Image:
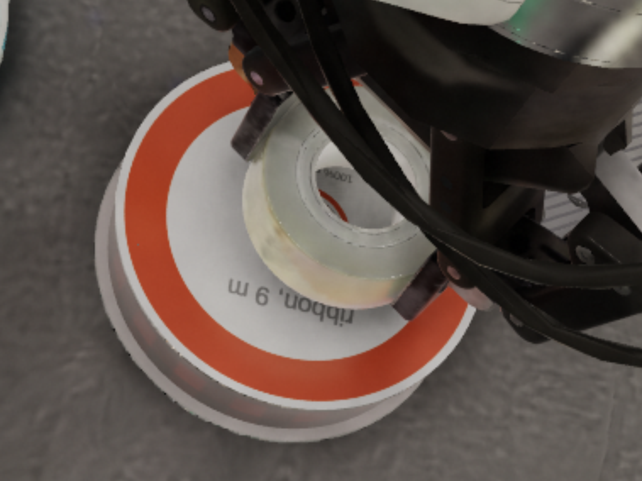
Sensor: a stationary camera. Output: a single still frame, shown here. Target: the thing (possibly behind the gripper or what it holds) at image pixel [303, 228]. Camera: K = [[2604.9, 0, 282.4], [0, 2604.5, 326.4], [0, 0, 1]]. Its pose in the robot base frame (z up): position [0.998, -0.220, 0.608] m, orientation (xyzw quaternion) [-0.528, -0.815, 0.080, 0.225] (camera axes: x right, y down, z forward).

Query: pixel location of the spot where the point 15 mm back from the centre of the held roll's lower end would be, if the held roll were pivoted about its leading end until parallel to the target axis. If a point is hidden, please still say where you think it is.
(367, 191)

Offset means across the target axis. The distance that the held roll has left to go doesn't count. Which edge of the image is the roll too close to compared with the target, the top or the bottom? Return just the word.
bottom

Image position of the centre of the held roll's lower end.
(349, 216)

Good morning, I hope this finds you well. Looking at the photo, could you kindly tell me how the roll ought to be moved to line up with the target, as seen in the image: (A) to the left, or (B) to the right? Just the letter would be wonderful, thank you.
A

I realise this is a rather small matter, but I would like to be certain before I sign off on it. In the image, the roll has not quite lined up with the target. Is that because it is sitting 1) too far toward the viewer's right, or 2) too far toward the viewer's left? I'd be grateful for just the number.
1

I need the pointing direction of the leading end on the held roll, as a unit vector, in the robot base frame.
[0.00, 0.01, -1.00]

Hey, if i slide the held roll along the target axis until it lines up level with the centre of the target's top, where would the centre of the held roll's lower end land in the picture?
(334, 235)

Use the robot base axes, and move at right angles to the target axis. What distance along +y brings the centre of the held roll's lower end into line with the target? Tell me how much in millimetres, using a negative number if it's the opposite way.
-8

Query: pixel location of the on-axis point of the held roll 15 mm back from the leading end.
(367, 191)

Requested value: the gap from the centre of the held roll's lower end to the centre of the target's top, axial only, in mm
12 mm

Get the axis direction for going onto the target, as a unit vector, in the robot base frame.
[0.00, 0.00, -1.00]

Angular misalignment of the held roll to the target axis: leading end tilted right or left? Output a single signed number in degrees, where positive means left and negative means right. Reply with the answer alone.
-1

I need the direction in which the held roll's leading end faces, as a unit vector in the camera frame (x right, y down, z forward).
[-0.27, 0.37, 0.89]

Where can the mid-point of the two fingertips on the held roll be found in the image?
(342, 212)

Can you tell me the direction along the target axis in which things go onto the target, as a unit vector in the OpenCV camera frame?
[-0.28, 0.37, 0.89]
